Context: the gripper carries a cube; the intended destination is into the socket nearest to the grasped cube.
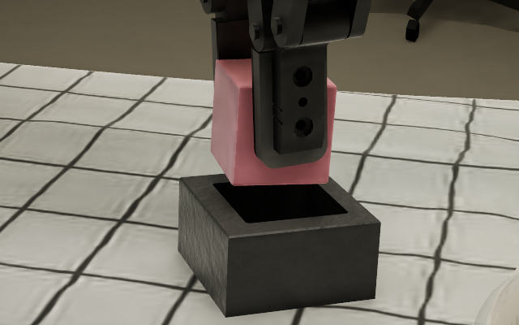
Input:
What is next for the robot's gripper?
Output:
Twist the cube 5° counterclockwise, as seen from its back end. Move the cube 4.1 mm right and 2.2 mm closer to the camera. Then push it straight in.
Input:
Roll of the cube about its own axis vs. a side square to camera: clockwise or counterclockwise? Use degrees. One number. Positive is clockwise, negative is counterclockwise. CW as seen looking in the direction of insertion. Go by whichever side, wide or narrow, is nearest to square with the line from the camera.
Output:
-16
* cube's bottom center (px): (267, 167)
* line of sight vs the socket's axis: 69°
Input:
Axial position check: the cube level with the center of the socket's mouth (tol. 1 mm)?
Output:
no
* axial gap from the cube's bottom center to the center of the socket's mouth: 9.5 mm
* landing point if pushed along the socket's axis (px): (266, 195)
